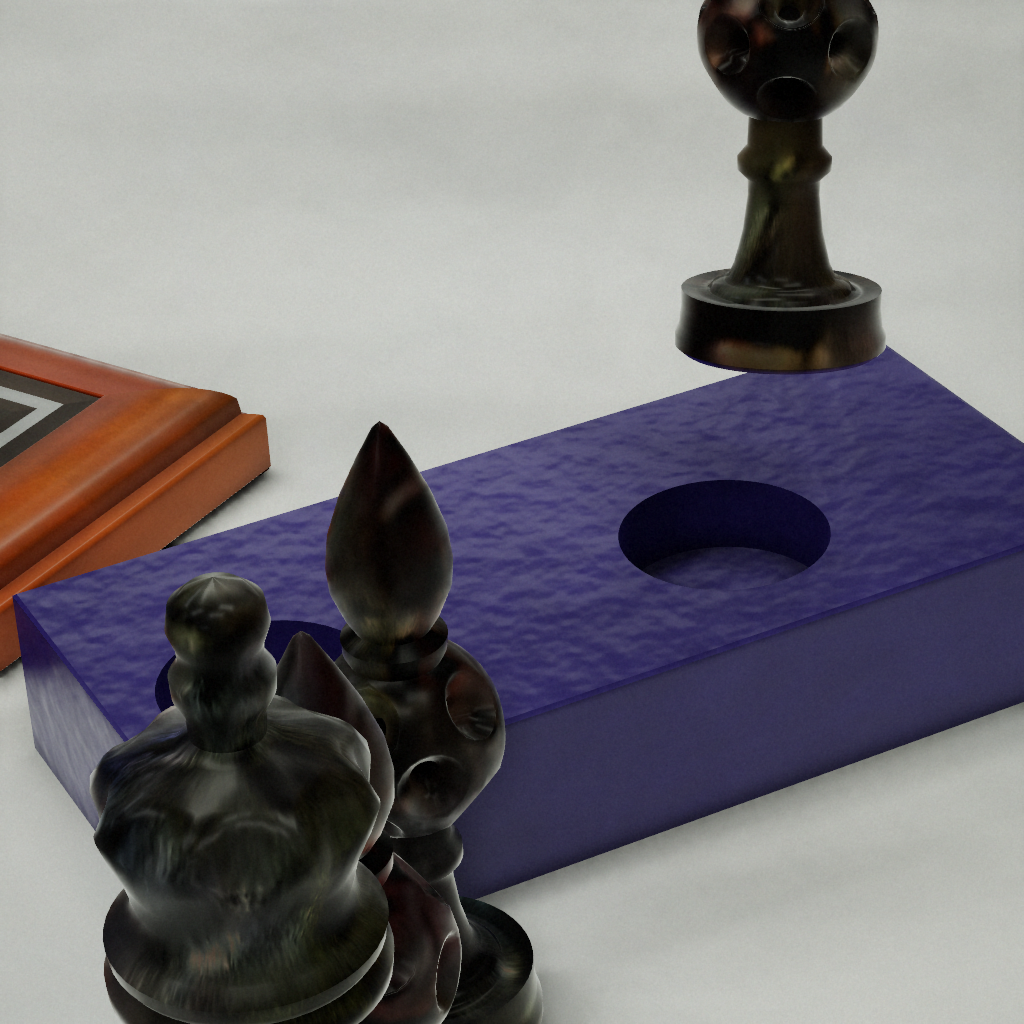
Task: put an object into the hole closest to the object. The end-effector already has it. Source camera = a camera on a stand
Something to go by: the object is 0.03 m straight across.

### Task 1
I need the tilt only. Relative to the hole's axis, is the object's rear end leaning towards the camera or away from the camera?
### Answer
Away

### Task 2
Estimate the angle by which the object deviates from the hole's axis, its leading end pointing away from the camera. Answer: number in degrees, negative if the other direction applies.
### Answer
-13.7

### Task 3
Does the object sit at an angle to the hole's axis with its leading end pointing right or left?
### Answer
Left

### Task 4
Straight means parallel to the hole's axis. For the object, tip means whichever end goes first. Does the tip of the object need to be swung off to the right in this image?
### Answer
Yes.
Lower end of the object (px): (779, 351)
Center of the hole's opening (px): (724, 533)
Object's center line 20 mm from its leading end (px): (784, 214)
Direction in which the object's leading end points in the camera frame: [-0.01, 0.95, 0.30]
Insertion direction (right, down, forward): [0.05, 0.86, 0.51]
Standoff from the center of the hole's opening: 28.7 mm
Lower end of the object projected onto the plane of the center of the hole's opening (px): (781, 522)
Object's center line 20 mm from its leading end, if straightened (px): (778, 225)
